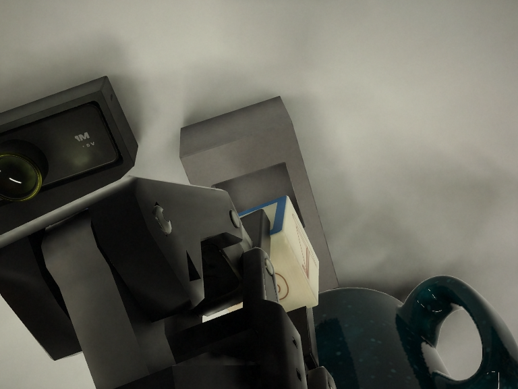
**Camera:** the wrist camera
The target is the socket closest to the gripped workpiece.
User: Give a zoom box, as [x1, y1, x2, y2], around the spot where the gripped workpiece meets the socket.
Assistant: [150, 110, 370, 330]
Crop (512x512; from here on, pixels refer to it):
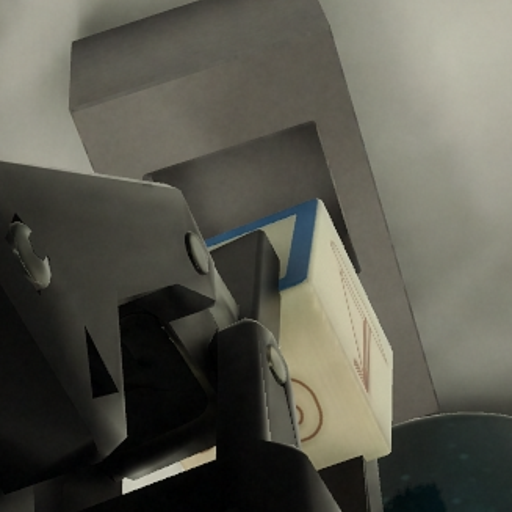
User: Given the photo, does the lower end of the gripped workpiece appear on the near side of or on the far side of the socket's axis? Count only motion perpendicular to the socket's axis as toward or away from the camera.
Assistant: far side
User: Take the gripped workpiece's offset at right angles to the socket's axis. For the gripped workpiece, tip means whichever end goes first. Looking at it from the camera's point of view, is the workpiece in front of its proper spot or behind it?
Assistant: behind
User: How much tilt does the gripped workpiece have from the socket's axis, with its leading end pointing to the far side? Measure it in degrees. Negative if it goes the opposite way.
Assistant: +6
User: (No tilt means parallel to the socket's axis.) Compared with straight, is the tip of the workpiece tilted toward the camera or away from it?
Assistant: The tip is tilted 6° away from the camera.
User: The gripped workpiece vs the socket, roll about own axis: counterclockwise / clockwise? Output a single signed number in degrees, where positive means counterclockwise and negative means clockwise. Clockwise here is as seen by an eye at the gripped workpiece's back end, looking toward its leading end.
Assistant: +8
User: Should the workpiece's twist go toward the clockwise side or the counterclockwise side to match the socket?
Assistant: clockwise
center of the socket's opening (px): [254, 225]
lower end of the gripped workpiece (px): [273, 305]
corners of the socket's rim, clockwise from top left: [140, 175], [315, 119], [362, 272], [197, 325]
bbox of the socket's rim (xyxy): [140, 119, 362, 325]
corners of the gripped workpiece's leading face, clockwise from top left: [152, 258], [320, 194], [394, 352], [230, 408]
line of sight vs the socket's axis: 28 degrees
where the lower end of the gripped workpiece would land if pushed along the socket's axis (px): [256, 228]
